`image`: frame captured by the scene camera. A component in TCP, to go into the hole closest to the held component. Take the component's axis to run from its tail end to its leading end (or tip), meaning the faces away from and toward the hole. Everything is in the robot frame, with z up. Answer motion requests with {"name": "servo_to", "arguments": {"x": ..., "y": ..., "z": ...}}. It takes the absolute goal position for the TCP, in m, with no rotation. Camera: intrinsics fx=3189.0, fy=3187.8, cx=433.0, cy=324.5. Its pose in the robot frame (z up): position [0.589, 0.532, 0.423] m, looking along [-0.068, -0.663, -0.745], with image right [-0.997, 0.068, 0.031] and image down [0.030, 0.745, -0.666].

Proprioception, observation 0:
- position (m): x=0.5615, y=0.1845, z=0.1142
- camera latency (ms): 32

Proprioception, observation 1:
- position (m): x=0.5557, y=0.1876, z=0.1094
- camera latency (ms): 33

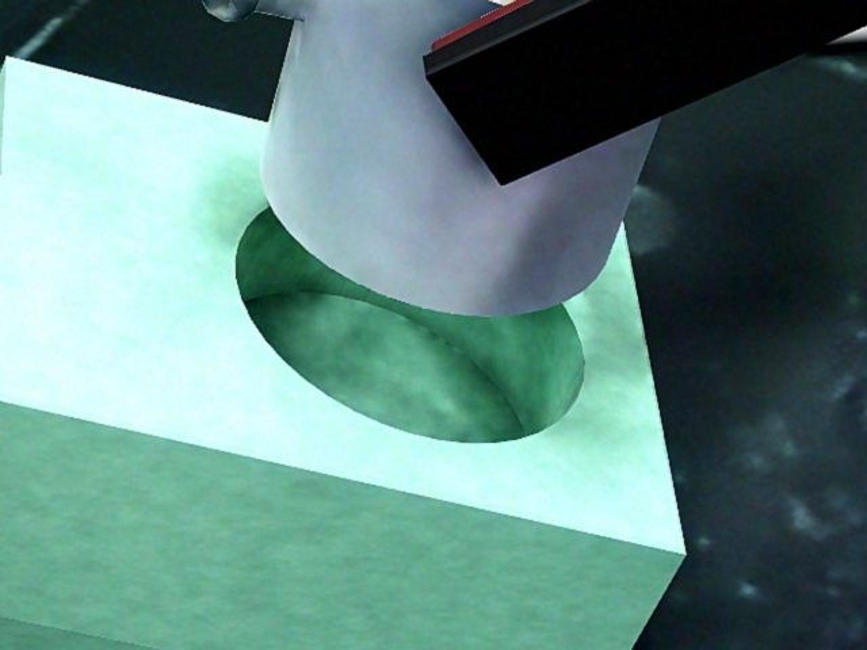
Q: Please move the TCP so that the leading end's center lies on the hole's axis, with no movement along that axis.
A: {"name": "servo_to", "arguments": {"x": 0.5549, "y": 0.1974, "z": 0.1105}}

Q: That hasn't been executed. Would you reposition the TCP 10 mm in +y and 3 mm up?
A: {"name": "servo_to", "arguments": {"x": 0.5557, "y": 0.1976, "z": 0.1124}}

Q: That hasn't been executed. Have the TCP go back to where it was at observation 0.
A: {"name": "servo_to", "arguments": {"x": 0.5615, "y": 0.1845, "z": 0.1142}}
